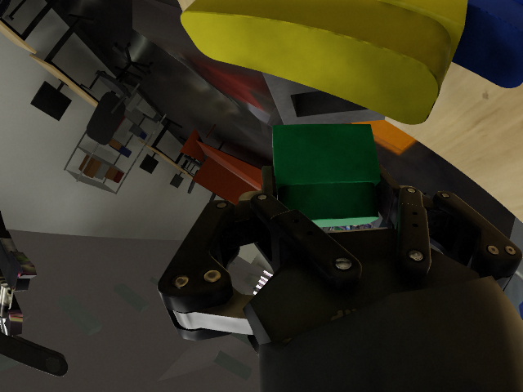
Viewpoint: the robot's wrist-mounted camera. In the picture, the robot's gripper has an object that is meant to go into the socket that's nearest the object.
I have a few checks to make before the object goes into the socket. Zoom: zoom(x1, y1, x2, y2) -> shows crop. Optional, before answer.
zoom(180, 10, 440, 270)
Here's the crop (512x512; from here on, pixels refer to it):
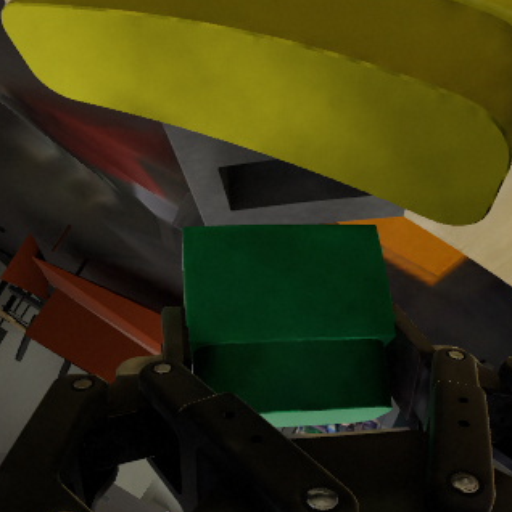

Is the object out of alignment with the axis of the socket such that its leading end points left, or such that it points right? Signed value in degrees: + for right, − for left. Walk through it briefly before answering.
Leading end at (275, 247)
50 mm back along its center line: (291, 392)
If it were straight, that would be at (290, 393)
The difference has a component of 1.3 px right
At about 3.23 px/mm, that's 1.3 / 3.23 = 0.4 mm
Its rear end leans asin(0.4 / 50) = 0° that way
Answer: 0

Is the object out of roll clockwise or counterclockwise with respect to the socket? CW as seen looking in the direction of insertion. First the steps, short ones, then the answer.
Across its leading end, its midline runs from (182, 250) to (363, 246)
Matched to the socket, that would run from (184, 259) to (367, 237)
So it's rolled about 13° clockwise
Answer: clockwise

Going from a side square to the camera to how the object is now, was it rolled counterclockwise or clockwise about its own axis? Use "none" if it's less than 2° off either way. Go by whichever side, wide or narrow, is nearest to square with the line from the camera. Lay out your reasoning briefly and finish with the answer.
Across its leading end, its midline runs from (182, 250) to (363, 246)
Square to the camera, that would run from (184, 258) to (367, 237)
So it's rolled about 12° clockwise
Answer: clockwise

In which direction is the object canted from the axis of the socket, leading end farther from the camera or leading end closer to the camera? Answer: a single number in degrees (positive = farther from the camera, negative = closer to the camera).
1

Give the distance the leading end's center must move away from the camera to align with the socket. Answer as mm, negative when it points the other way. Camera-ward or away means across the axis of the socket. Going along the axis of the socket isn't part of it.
18.3

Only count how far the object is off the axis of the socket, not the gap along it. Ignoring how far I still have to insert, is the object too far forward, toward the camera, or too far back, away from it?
It's too far forward.
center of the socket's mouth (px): (305, 180)
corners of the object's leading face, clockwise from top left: (181, 226), (377, 224), (351, 266), (182, 270)
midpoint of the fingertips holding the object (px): (281, 328)
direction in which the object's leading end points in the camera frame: [-0.03, -0.96, 0.27]
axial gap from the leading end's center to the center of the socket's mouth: 37.3 mm
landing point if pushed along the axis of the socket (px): (263, 159)
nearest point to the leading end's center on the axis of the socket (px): (319, 264)
